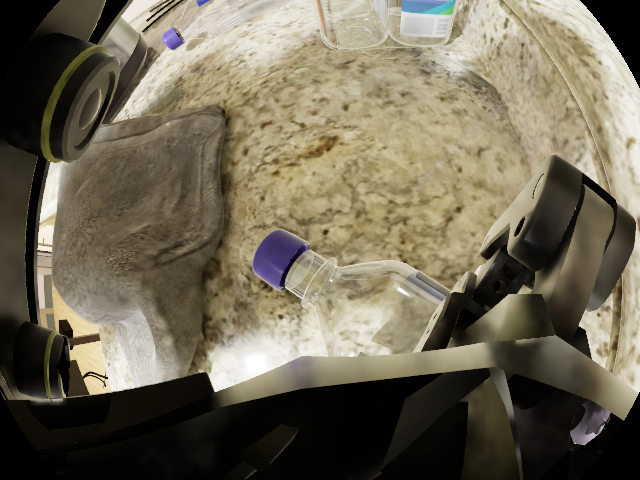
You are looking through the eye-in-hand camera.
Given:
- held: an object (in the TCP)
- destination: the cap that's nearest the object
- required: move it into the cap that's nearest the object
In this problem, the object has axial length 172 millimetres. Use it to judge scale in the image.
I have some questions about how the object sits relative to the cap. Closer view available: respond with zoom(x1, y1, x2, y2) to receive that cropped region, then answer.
zoom(260, 200, 450, 390)
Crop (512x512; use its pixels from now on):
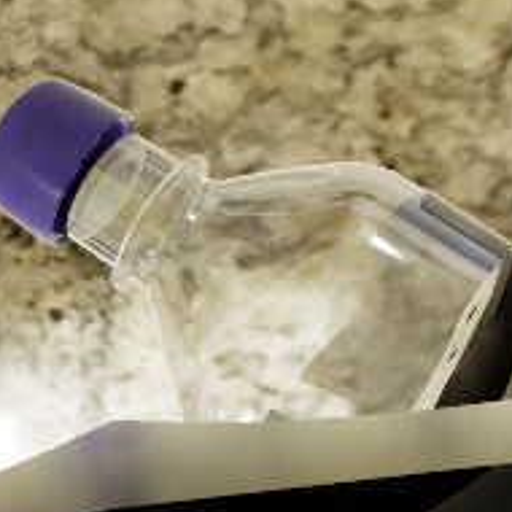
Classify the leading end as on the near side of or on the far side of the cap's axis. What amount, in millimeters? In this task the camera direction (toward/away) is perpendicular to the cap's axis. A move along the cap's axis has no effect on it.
Can't tell exactly from this view: probably between 2.0 mm to the near side and 9.0 mm to the far side. A closer look or another angle would help.
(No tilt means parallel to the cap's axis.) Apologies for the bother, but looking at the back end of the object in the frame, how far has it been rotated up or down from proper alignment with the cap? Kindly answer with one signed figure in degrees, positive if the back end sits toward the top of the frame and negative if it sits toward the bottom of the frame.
-2.0°
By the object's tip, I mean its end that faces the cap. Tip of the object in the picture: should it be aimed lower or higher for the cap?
lower
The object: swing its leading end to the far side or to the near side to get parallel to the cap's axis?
Near side
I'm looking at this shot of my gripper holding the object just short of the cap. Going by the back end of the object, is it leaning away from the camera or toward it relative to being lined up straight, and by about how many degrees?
Toward the camera, 6.5°
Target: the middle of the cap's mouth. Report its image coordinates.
[93, 181]
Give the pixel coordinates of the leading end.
[105, 187]
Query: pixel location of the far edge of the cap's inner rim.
[106, 189]
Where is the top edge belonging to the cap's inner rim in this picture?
[129, 120]
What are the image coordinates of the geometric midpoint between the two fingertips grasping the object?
[474, 378]
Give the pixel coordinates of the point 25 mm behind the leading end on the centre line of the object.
[206, 252]
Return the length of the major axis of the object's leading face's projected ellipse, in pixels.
122
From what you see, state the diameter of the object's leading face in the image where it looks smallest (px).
40
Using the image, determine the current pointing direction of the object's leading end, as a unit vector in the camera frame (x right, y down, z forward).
[-0.82, -0.48, 0.32]
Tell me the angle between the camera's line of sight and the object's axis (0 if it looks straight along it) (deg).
71.1
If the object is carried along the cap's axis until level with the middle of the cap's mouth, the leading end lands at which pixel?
[95, 181]
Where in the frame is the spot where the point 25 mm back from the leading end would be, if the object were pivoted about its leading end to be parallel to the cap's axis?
[210, 249]
